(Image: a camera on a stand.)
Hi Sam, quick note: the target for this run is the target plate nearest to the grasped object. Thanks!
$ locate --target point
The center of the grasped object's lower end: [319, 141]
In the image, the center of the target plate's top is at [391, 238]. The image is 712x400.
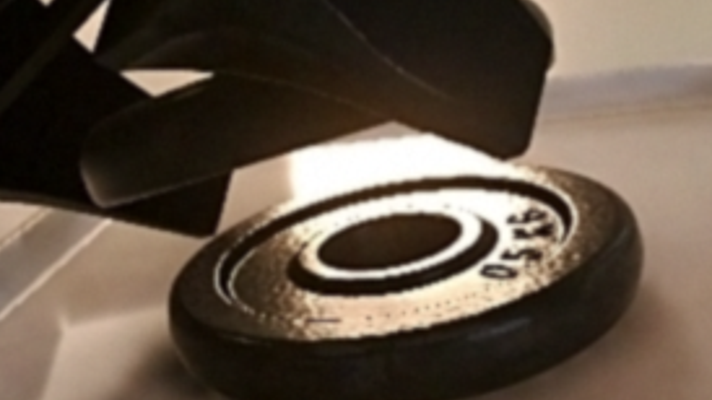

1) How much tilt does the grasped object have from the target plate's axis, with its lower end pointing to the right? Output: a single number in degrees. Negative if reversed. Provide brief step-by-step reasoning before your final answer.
Lower end at [319, 141]
10 mm back along its center line: [305, 92]
If it were straight, that would be at [310, 92]
The difference has a component of 4.7 px to the left
At about 5.15 px/mm, that's 4.7 / 5.15 = 0.9 mm
Its back end leans asin(0.9 / 10) = 5° that way, so its lower end points to the right
Answer: 5

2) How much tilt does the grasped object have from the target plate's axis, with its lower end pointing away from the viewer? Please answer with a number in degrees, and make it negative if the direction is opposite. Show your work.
If it were straight, the grasped object would be seen about 74° from end-on
It's seen about 89° from end-on
Its back end leans 89 - 74 = 15° away from the viewer, so its lower end points toward the viewer
Answer: -15

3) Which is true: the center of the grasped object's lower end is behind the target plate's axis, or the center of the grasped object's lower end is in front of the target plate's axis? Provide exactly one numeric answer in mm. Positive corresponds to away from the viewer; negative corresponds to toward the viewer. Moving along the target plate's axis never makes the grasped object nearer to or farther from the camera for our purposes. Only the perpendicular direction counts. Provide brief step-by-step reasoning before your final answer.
Lower end at [319, 141], target plate at [391, 238]
Gap along the axis ≈ 20.5 mm
Pushed straight on, it lands at [338, 236]
Its miss has a component of 11.5 px away from the viewer
Scale that way ≈ 1.76 px/mm
Offset = 11.5 / 1.76 = 6.5 mm
Answer: 6.5

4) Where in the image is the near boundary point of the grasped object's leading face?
[307, 148]

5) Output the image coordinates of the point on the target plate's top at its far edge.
[374, 171]

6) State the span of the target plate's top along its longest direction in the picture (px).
463 px

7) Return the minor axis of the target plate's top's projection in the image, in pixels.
166 px

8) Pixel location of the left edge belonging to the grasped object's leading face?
[103, 208]

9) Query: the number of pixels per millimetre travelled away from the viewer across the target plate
1.8

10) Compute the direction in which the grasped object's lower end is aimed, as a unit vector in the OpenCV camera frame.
[0.29, 0.95, 0.14]

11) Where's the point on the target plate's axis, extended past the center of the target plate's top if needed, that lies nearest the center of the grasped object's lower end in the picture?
[374, 139]
